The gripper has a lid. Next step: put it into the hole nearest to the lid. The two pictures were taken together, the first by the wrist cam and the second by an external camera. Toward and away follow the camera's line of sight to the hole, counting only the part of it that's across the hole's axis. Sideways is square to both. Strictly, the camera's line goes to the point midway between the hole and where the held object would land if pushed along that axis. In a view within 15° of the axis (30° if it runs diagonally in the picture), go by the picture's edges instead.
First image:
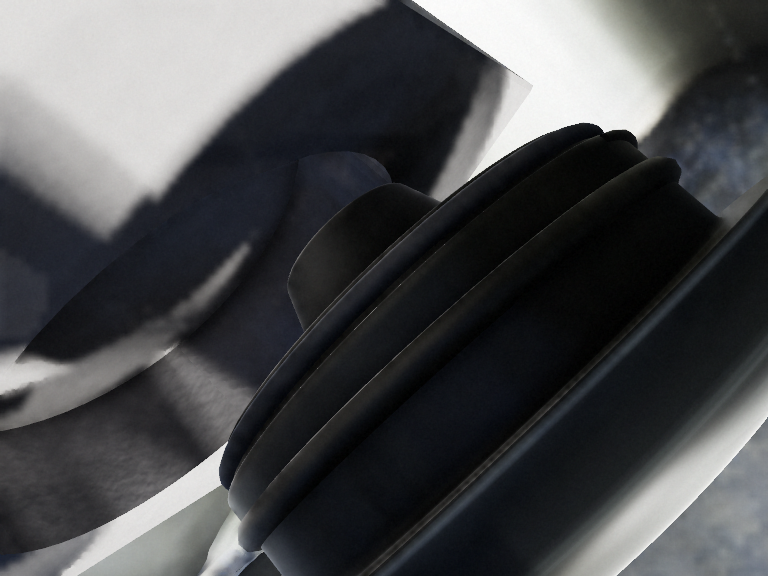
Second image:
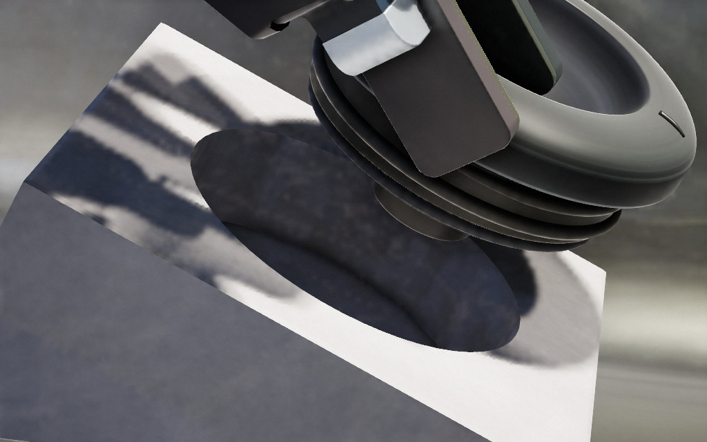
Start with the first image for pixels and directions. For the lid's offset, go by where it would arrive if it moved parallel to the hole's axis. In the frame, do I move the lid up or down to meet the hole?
down
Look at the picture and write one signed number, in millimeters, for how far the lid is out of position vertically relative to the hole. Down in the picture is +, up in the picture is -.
-26.2 mm
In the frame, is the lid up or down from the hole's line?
It's up from the line in the frame.
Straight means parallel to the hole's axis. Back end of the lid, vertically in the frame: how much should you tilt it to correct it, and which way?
5°, up
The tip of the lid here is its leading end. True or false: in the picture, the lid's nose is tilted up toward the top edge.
True
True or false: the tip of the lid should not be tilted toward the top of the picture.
True
